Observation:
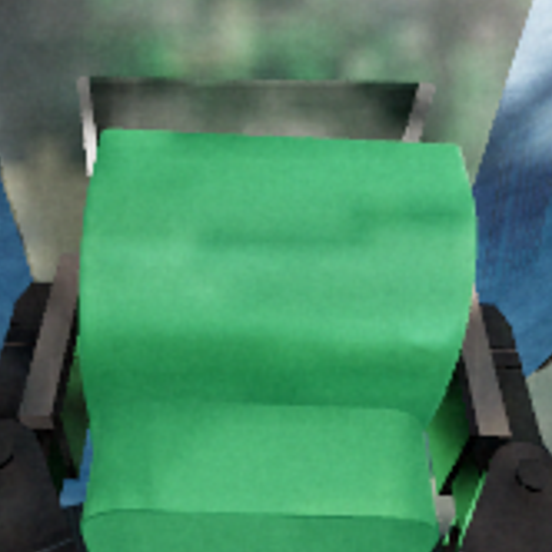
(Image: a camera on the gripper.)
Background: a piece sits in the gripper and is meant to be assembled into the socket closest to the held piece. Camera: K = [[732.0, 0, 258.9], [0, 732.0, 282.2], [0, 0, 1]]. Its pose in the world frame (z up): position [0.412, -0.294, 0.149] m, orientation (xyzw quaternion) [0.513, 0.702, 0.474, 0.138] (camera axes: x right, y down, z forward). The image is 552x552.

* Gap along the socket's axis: 9 mm
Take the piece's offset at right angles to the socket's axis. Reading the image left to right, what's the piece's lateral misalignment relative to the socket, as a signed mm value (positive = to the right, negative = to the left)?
+4 mm
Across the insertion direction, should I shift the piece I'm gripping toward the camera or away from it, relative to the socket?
I should shift it toward the camera.
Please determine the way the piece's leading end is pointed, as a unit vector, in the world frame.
[-0.01, 0.33, -0.94]
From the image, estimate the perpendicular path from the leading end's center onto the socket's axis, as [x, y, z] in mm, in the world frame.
[-2.4, -5.0, -1.7]
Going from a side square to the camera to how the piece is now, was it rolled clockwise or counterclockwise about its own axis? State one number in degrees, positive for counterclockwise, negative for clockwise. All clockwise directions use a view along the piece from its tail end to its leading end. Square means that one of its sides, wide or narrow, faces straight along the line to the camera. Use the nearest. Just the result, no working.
-3
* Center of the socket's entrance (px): [246, 206]
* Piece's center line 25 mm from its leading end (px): [263, 346]
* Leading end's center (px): [264, 251]
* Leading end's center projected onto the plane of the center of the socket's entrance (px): [263, 220]
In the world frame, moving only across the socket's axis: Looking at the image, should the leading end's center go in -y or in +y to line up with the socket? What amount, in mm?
5 mm -y
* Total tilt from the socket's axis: 1 degree
